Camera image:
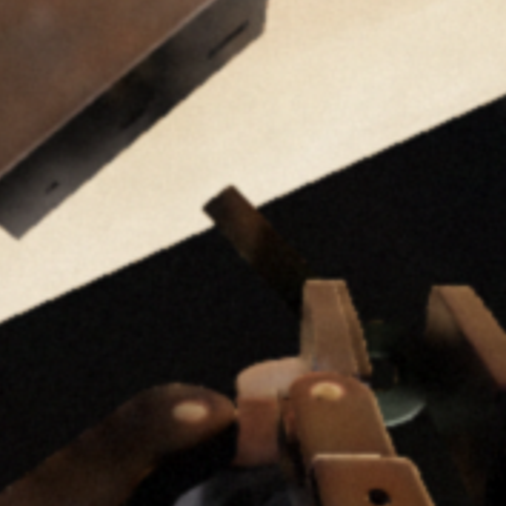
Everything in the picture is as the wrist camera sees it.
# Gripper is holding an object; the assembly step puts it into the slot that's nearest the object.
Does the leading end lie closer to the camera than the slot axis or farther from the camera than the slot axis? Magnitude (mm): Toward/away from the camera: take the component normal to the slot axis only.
Farther, 6.7 mm
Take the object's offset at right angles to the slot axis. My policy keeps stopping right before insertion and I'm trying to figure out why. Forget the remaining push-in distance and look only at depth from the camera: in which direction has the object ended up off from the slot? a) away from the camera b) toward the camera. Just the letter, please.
a
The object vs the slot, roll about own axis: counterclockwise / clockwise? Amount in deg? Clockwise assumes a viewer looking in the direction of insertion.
Can't tell exactly from this view: somewhere between 15 degrees clockwise and 16 degrees counterclockwise. A closer look or another angle would help.
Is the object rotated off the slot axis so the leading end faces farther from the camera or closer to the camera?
Farther
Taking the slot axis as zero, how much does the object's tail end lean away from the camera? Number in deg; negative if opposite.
-4
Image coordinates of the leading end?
(215, 194)
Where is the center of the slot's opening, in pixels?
(141, 112)
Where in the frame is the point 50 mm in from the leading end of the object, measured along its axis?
(401, 395)
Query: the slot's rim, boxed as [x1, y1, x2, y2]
[120, 92, 163, 132]
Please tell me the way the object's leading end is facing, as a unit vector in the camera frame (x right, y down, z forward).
[-0.66, -0.71, 0.24]
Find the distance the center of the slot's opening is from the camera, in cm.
18.2 cm
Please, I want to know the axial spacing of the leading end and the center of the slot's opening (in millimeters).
19.9 mm
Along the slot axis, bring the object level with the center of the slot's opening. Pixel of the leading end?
(147, 119)
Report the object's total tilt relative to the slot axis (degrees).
4 degrees
